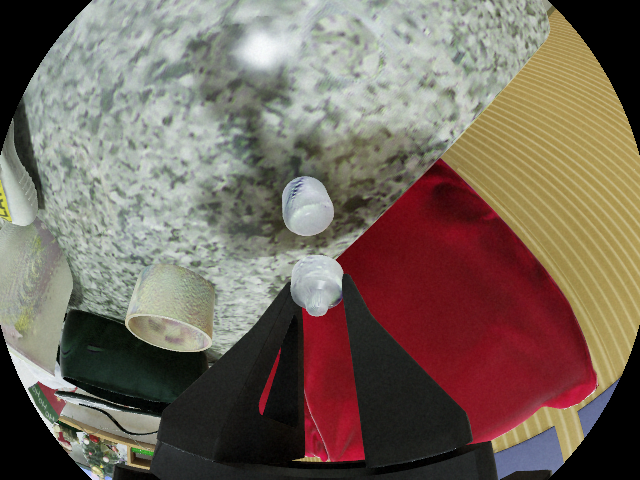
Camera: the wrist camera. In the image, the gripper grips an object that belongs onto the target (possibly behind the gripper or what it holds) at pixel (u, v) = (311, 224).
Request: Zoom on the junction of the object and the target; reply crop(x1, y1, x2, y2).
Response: crop(220, 180, 400, 360)
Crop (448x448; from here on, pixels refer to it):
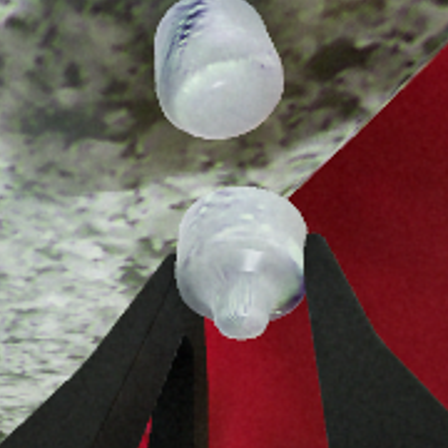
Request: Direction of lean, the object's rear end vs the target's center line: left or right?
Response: left
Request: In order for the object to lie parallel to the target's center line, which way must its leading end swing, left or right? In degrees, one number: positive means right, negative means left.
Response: -10
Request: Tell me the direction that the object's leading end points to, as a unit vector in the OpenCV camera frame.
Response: [0.01, -0.59, 0.81]
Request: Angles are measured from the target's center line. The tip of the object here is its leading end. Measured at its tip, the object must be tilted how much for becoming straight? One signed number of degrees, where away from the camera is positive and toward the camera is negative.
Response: -10°
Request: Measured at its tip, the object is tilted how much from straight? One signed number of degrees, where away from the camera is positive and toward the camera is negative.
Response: +10°
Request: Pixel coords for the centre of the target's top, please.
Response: (226, 111)
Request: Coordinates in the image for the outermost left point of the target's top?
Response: (188, 119)
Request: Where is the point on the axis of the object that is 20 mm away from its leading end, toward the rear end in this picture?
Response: (241, 322)
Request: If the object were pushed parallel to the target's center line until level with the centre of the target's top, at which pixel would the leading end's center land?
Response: (217, 114)
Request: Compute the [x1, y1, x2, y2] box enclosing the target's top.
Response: [188, 80, 265, 139]
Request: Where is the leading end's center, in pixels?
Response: (243, 232)
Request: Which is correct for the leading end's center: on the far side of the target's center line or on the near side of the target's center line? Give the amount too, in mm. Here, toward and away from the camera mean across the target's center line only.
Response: 0 mm
